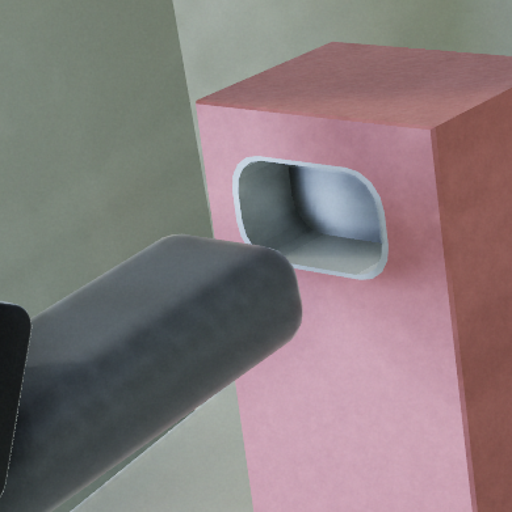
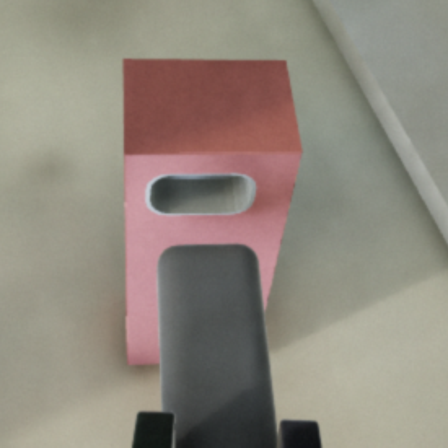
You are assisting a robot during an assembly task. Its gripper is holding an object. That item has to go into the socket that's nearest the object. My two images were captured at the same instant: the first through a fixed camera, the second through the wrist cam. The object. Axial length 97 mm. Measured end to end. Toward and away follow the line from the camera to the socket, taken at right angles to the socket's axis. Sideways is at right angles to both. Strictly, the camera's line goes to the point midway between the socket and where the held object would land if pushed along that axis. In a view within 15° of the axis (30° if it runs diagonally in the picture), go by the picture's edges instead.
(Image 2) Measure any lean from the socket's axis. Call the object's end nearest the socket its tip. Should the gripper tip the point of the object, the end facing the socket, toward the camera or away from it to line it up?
Away from it
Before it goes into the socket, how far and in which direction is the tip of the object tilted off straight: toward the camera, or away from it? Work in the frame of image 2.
4° toward the camera
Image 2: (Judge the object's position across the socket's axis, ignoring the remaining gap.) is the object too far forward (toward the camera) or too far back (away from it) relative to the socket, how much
too far back, 3.1 mm
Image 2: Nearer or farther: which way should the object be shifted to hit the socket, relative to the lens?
Nearer
